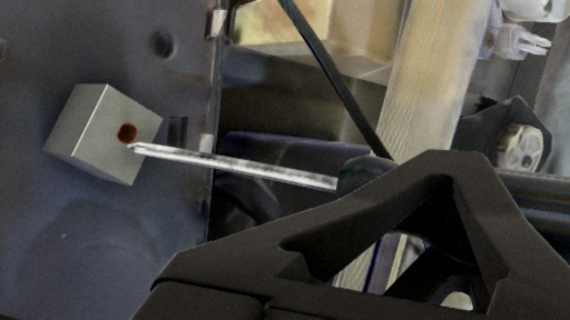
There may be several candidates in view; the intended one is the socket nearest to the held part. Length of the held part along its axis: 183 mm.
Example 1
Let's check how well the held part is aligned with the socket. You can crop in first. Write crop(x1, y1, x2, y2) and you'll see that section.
crop(80, 80, 200, 200)
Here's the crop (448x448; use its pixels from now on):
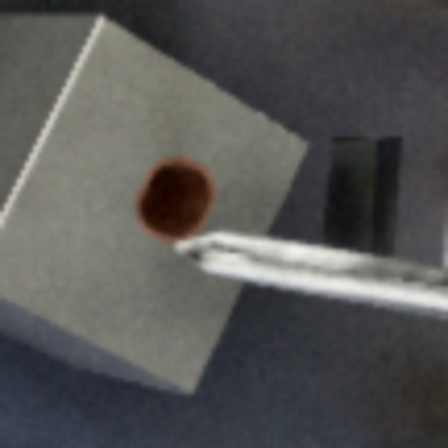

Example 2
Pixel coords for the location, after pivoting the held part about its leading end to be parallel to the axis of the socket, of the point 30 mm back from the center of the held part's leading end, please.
(354, 274)

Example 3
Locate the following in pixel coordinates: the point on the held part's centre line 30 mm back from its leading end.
(416, 285)

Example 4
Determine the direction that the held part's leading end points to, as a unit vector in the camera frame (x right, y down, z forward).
[-0.84, -0.13, 0.53]

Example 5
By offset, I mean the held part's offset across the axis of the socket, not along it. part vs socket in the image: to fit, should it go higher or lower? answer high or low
high

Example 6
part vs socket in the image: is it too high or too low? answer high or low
low

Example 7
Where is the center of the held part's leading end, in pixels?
(178, 246)

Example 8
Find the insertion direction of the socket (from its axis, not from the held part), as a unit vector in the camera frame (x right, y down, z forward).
[-0.69, -0.10, 0.71]

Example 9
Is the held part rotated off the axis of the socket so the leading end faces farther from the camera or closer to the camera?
Closer

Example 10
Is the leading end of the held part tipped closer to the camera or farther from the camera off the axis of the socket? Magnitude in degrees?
Closer, 14°

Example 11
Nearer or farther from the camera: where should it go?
farther
